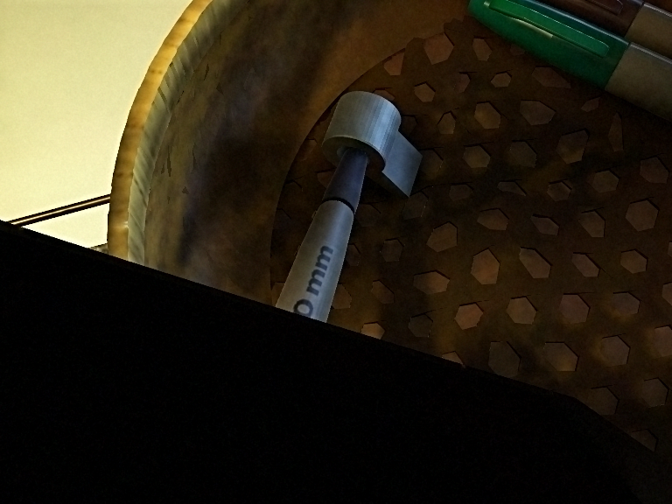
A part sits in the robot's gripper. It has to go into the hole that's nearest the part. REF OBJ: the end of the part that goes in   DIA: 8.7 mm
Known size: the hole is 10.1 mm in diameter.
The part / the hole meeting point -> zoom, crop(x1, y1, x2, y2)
crop(280, 120, 430, 270)
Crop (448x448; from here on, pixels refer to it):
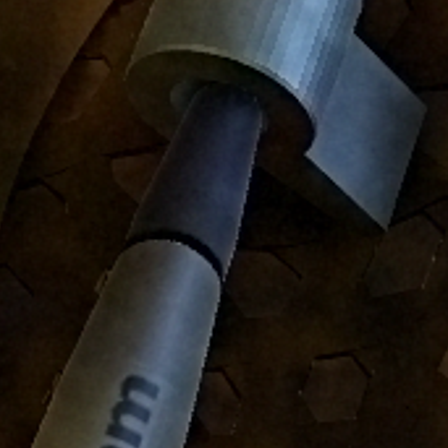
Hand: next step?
Tilt the part's back end 20.6° farther from the camera, pivoting on its leading end. Move the part 1 mm left and 2 mm farther from the camera. Then push it straight in.
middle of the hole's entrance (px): [219, 110]
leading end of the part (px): [227, 110]
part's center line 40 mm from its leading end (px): [129, 391]
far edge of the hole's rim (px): [210, 134]
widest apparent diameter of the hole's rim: 104 px
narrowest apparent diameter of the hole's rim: 53 px
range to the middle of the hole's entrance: 22.8 cm
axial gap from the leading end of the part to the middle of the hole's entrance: 1 mm
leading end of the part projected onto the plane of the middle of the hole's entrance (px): [230, 101]
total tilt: 20.6°
